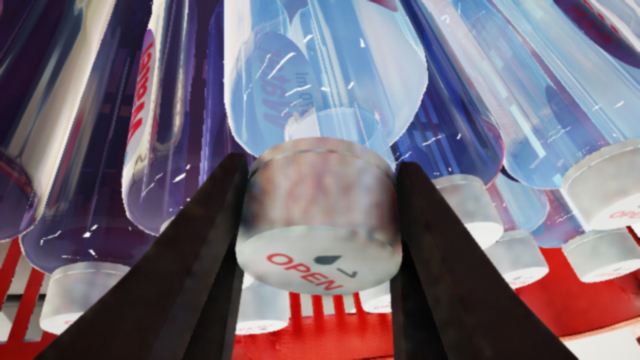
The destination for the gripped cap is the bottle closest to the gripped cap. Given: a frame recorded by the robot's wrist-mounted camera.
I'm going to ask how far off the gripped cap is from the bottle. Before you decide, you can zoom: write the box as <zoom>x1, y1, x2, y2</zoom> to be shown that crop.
<zoom>190, 30, 460, 300</zoom>
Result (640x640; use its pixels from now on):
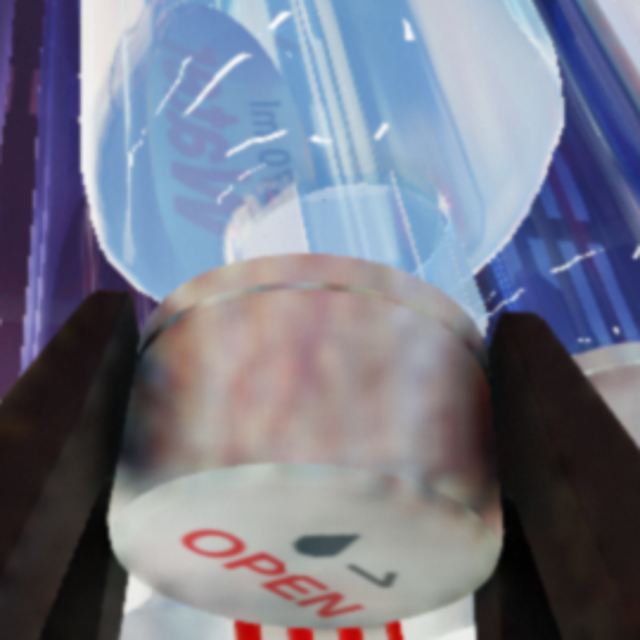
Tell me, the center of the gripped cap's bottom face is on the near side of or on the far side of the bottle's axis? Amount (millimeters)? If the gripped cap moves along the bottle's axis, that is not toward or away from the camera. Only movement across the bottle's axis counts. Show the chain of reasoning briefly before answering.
Leading end at (312, 369), bottle at (366, 364)
Gap along the axis ≈ 5.5 mm
Pushed straight on, it lands at (303, 323)
Its miss has a component of 53.3 px to the near side
Scale that way ≈ 5.7 px/mm
Offset = 53.3 / 5.7 = 9.4 mm
Answer: 9.4 mm to the near side
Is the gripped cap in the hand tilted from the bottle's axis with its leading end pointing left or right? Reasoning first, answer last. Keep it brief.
Leading end at (312, 369)
10 mm back along its center line: (308, 463)
If it were straight, that would be at (329, 463)
The difference has a component of 20.8 px left
At about 11.54 px/mm, that's 20.8 / 11.54 = 1.8 mm
Its tail end leans asin(1.8 / 10) = 10° that way, so its leading end points right
Answer: right
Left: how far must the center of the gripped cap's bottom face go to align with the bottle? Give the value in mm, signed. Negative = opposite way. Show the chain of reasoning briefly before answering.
Leading end at (312, 369), bottle at (366, 364)
Gap along the axis ≈ 5.5 mm
Pushed straight on, it lands at (303, 323)
Its miss has a component of 52.9 px left
Scale that way ≈ 9.87 px/mm
Offset = 52.9 / 9.87 = 5.4 mm
Answer: -5.4
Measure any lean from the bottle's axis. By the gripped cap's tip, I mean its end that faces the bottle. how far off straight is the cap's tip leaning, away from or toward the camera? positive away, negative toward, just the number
+3°
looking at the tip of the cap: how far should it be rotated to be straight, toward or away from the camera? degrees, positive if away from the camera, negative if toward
-3°
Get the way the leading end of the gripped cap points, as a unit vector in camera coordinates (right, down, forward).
[0.04, -0.80, 0.60]
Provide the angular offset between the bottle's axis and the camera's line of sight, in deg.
56
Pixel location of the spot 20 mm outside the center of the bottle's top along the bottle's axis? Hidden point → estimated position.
(407, 540)
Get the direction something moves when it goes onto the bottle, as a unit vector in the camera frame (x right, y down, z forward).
[-0.15, -0.81, 0.57]
